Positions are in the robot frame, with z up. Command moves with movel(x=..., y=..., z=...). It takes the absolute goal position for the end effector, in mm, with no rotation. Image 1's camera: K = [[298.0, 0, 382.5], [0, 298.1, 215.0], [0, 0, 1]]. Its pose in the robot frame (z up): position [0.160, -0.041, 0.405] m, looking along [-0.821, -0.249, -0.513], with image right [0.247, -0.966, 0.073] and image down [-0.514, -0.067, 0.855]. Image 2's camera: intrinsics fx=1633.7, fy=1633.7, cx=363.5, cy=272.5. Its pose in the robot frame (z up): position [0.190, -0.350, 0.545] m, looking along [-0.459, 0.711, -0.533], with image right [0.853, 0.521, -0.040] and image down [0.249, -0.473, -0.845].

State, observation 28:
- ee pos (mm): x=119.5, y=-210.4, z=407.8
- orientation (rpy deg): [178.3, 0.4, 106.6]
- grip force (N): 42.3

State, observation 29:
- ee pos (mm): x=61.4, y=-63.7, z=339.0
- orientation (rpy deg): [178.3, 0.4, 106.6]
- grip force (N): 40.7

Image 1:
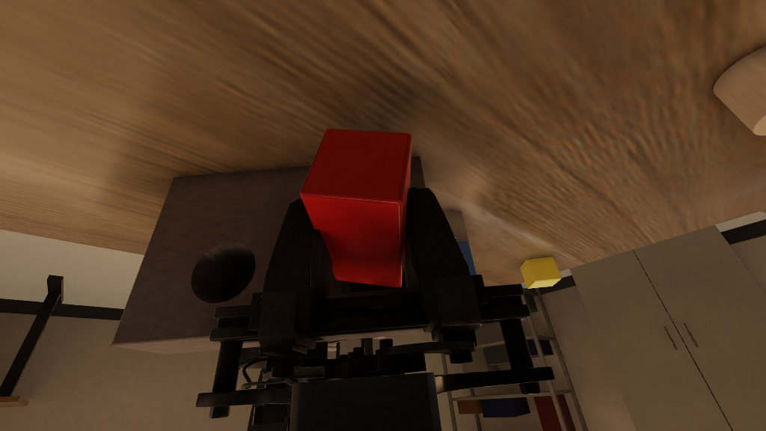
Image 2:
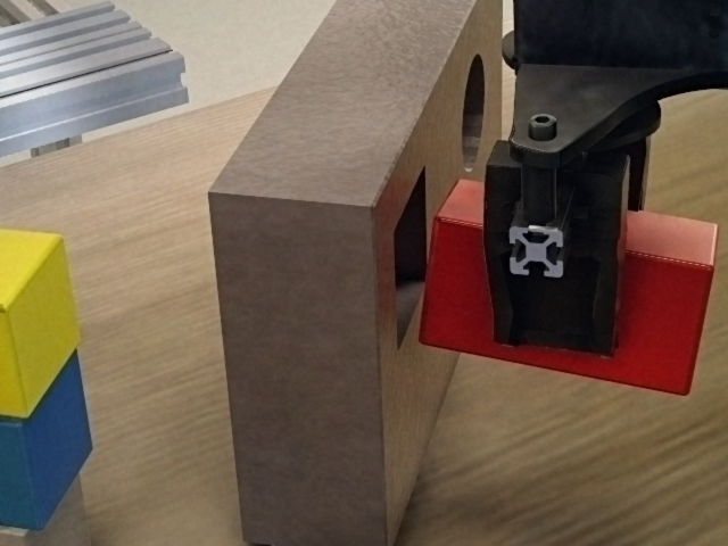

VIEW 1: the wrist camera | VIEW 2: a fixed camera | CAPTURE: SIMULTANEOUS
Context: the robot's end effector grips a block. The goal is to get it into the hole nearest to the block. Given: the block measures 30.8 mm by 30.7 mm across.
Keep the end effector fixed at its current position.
movel(x=61.4, y=-63.7, z=339.0)
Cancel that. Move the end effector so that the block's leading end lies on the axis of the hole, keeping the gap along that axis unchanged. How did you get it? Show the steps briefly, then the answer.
Now at x=61.4, y=-63.7, z=339.0
Move by x=-0.1, y=0.3, z=-0.5
x: 61.4 - 0.1 = 61.3
y: -63.7 + 0.3 = -63.4
z: 339.0 - 0.5 = 338.5
Answer: movel(x=61.3, y=-63.4, z=338.5)
